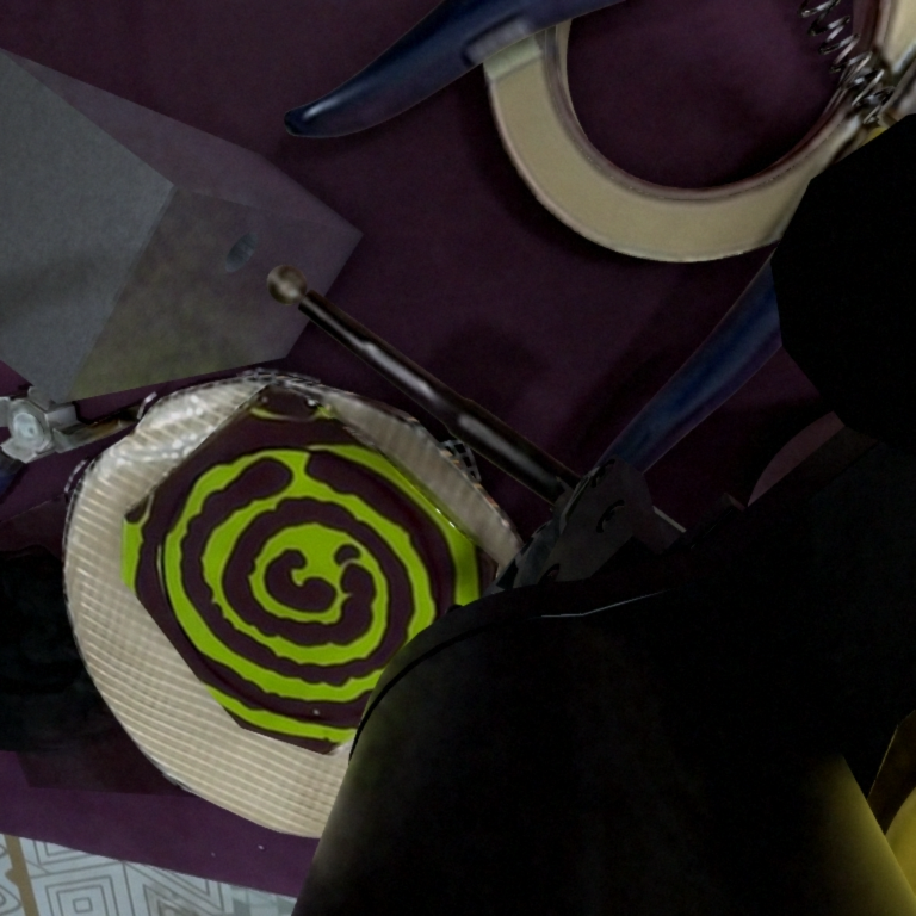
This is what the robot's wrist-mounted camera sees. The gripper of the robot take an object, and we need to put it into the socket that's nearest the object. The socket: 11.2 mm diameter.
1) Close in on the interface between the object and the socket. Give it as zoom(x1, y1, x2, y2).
zoom(220, 160, 420, 360)
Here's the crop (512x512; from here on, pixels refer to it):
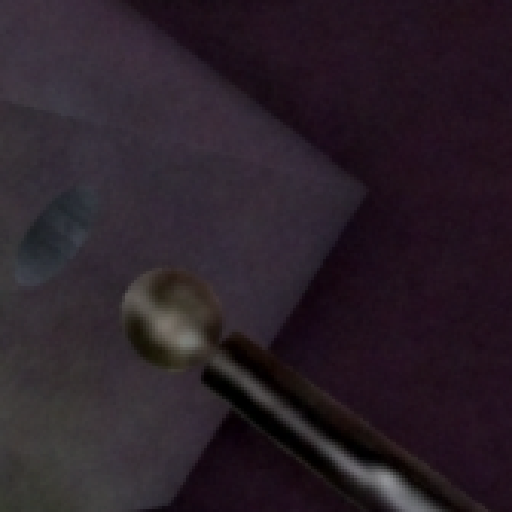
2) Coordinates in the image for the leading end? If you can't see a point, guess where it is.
(130, 288)
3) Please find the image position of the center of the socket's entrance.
(56, 237)
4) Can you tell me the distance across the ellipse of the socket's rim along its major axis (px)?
121
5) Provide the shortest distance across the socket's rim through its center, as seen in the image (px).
53
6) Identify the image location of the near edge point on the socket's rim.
(35, 220)
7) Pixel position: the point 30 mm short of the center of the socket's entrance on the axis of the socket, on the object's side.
(312, 433)
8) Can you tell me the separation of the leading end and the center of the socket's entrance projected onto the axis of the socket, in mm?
7.2
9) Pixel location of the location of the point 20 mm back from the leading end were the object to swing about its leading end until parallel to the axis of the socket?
(297, 417)
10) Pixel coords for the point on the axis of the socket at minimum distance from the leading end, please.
(118, 284)
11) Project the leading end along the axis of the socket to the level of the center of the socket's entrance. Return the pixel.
(69, 241)
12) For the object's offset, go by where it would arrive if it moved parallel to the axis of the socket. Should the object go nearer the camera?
Yes
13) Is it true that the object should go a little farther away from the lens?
No
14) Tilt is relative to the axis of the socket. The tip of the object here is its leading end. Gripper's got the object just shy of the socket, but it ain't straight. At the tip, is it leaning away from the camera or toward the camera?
Toward
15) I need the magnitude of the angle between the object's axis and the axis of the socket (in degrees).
12
